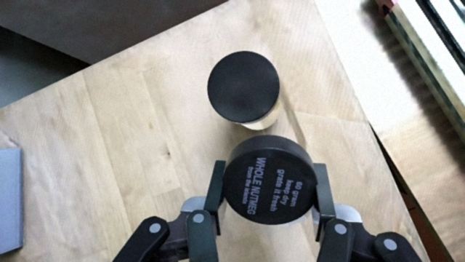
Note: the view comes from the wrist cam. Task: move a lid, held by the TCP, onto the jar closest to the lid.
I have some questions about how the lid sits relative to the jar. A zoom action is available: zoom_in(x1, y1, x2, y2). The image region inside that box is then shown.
zoom_in(200, 80, 380, 260)
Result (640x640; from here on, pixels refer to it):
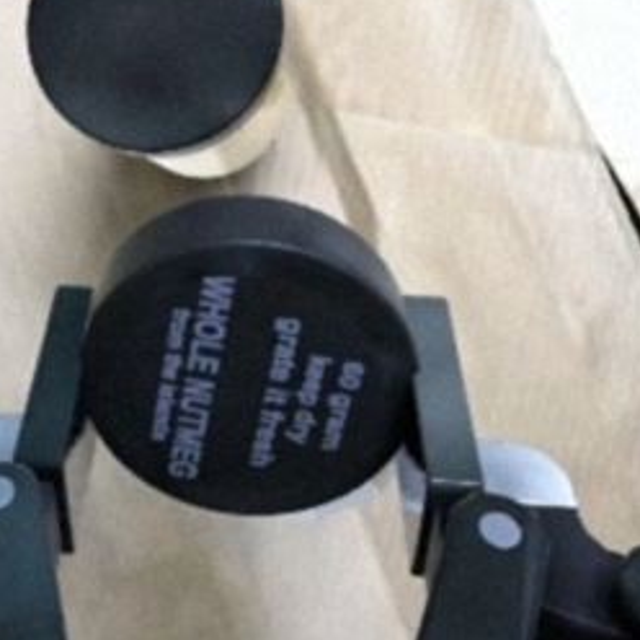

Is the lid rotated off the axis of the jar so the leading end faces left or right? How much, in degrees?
Left, 3°

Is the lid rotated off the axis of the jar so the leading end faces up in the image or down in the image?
Up

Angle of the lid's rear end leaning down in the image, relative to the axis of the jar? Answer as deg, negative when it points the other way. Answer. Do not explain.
31

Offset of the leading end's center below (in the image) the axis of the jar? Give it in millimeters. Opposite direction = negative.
-11
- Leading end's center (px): (245, 336)
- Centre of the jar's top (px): (294, 390)

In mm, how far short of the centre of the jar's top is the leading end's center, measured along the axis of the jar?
Unclear when looking along the axis: probably 3 to 23 mm. A side view would settle it.
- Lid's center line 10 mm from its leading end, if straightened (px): (241, 341)
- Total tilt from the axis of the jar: 31°
